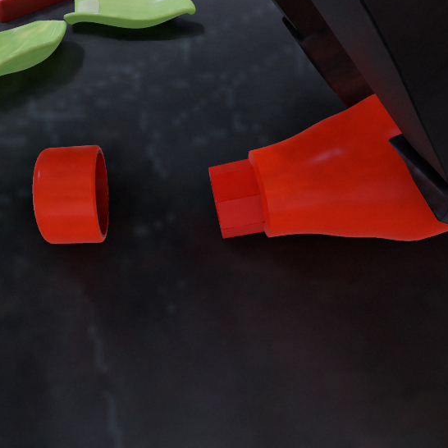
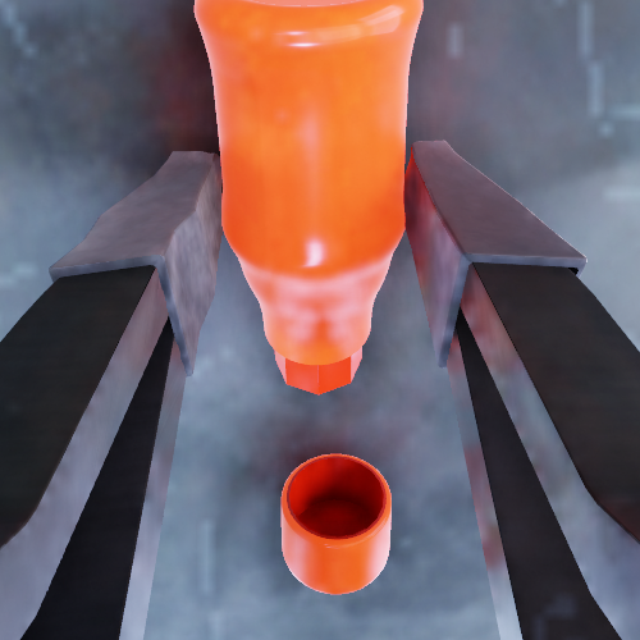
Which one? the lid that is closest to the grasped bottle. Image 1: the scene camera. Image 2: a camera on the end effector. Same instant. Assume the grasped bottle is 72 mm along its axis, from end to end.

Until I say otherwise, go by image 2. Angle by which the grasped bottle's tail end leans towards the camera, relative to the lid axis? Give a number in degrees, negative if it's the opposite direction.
12.0
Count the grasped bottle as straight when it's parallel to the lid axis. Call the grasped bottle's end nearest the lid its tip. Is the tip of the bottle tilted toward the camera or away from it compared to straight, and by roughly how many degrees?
Away from the camera, 12.0°
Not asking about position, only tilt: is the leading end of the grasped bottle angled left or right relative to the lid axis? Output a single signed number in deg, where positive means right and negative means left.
1.1
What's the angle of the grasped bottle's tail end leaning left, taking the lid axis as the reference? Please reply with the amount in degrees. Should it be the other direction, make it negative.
1.1
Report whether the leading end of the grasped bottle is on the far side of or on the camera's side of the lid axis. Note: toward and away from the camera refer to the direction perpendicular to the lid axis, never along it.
Far side
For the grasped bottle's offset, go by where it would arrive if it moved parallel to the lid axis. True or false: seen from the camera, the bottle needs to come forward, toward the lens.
True
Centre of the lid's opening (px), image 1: (102,193)
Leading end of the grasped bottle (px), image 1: (215,203)
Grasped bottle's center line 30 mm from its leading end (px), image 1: (370,171)
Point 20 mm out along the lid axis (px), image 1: (200,189)
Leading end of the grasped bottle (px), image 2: (318,358)
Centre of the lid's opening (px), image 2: (336,494)
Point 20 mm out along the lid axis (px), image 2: (337,403)
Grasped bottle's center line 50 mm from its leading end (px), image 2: (312,120)
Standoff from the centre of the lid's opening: 23.9 mm
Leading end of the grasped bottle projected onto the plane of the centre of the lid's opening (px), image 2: (318,463)
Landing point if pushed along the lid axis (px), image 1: (107,207)
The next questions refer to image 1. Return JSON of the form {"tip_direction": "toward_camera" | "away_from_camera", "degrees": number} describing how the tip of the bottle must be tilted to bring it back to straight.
{"tip_direction": "toward_camera", "degrees": 7.2}
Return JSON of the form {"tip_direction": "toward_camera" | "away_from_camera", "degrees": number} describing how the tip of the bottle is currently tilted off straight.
{"tip_direction": "away_from_camera", "degrees": 7.2}
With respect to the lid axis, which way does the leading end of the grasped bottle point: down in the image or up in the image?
Down
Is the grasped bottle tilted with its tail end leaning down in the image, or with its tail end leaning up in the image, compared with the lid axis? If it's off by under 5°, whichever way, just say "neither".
Up
